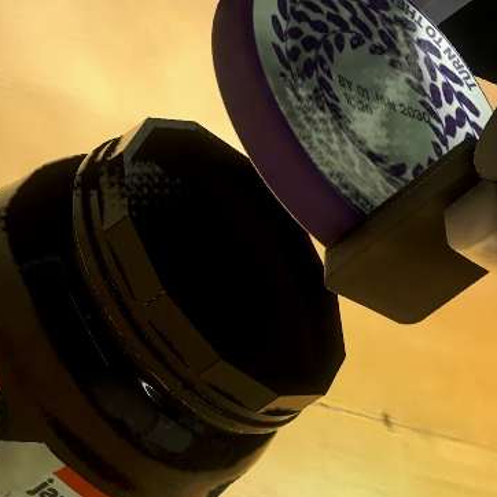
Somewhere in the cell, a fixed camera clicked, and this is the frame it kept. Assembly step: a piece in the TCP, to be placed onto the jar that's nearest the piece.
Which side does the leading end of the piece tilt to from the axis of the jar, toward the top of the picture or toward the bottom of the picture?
Down

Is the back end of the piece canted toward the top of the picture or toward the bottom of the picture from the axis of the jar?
Up

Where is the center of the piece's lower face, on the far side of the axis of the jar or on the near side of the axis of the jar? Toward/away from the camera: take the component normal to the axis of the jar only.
Near side

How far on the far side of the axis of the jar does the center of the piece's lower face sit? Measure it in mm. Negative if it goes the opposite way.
-7

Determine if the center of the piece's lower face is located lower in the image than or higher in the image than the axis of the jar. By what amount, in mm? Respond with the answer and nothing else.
Higher, 7 mm

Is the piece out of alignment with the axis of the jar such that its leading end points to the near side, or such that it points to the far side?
Far side

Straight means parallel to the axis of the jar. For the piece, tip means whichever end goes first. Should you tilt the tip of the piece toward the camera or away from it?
toward
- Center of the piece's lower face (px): [347, 132]
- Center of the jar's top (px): [236, 254]
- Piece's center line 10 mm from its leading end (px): [387, 102]
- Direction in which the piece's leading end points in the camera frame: [-0.70, 0.50, 0.50]
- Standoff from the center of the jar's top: 36 mm
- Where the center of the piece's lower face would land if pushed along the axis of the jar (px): [199, 234]
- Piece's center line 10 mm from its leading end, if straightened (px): [390, 103]
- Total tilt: 5°
